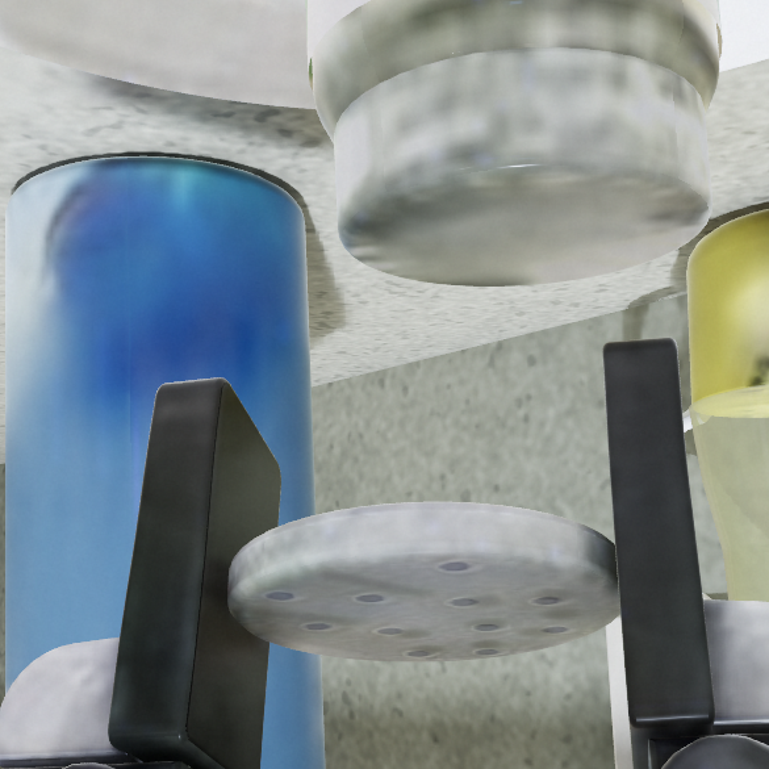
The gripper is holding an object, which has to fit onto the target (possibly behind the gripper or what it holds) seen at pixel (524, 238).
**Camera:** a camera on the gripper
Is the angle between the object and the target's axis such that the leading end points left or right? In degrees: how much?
Right, 0.9 degrees
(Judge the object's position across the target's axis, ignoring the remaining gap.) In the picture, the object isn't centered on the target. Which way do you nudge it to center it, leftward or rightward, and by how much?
Rightward, 12.1 mm
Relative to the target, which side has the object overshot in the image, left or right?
Left
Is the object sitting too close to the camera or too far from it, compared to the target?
Too close
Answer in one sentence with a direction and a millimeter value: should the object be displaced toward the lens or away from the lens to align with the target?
It should be displaced 7.3 mm away from the lens.
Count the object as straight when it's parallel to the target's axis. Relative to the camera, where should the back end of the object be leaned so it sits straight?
Away from the camera
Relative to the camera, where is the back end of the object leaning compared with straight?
Toward the camera
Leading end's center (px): (428, 568)
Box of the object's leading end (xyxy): [229, 497, 624, 621]
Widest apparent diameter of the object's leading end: 395 px
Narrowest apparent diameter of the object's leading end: 123 px
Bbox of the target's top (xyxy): [340, 169, 713, 289]
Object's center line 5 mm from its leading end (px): (428, 617)
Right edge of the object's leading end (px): (624, 561)
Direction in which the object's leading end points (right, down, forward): [-0.03, -0.91, 0.41]
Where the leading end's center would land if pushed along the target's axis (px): (411, 223)
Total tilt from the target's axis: 16.3 degrees
